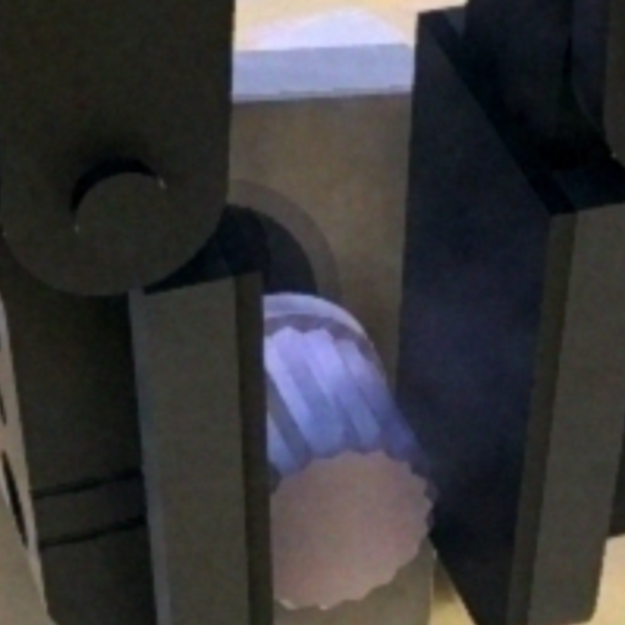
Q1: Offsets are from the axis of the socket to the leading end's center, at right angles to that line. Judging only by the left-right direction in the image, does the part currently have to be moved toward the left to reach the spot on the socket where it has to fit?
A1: Yes

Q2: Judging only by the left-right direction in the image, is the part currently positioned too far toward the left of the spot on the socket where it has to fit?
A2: No

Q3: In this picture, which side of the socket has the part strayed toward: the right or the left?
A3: It has strayed toward the right.

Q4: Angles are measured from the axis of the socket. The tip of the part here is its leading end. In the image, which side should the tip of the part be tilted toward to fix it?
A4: Left

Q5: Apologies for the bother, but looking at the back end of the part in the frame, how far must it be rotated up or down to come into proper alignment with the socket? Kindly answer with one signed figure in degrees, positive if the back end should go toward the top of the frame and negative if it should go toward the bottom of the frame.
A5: +13°

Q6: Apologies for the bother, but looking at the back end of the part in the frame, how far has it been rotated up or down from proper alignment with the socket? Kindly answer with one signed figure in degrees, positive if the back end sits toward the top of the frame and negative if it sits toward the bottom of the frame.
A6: -13°

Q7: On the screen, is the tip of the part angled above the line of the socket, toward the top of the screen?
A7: Yes

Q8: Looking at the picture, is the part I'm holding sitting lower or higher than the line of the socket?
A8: lower

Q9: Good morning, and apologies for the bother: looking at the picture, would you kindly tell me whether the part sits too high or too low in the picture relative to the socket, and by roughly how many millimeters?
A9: Too low, by 3 mm
